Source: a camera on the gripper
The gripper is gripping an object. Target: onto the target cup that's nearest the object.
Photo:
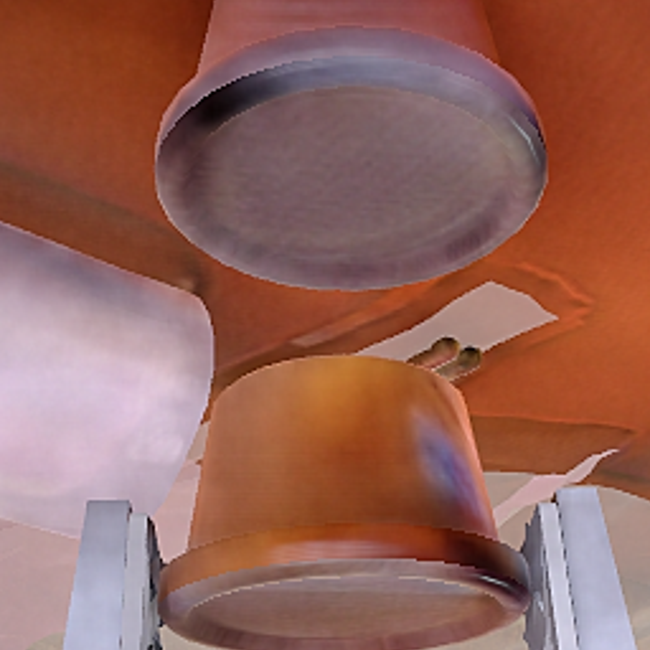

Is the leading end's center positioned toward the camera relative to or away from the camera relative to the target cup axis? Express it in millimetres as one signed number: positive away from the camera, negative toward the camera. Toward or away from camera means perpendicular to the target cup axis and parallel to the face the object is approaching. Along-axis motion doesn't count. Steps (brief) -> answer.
Leading end at [338, 406], target cup at [351, 197]
Gap along the axis ≈ 12.9 mm
Pushed straight on, it lands at [336, 312]
Its miss has a component of 114.5 px away from the camera
Scale that way ≈ 4.62 px/mm
Offset = 114.5 / 4.62 = 24.8 mm
Final answer: 24.8
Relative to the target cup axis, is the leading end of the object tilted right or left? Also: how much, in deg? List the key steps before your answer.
Leading end at [338, 406]
20 mm back along its center line: [343, 569]
If it were straight, that would be at [341, 568]
The difference has a component of 2.4 px right
At about 8.91 px/mm, that's 2.4 / 8.91 = 0.3 mm
Its back end leans asin(0.3 / 20) = 1° that way, so its leading end points left
Final answer: Left, 1 deg
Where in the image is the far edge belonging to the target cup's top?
[352, 295]
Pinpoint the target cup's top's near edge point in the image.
[350, 63]
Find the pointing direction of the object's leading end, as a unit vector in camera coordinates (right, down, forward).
[-0.03, -0.91, 0.42]
